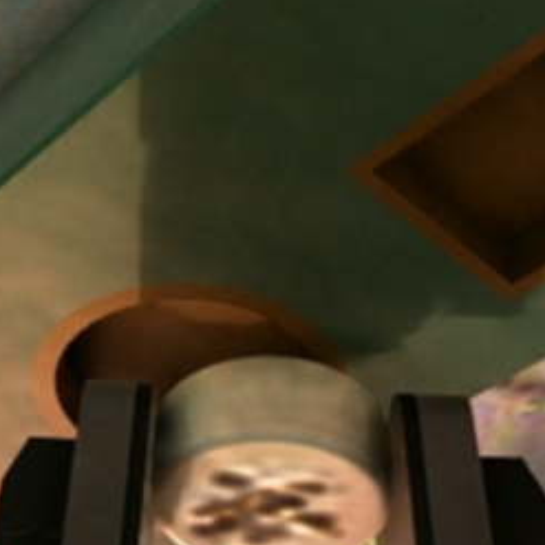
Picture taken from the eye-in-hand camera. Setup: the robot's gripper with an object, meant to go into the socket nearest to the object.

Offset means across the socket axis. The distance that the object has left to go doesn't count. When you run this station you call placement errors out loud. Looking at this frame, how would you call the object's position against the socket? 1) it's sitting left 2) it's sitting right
2
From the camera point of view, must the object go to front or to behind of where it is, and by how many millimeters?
To behind, 0.7 mm
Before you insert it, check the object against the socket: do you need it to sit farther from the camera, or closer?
Farther
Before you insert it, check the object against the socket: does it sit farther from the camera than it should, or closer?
Closer
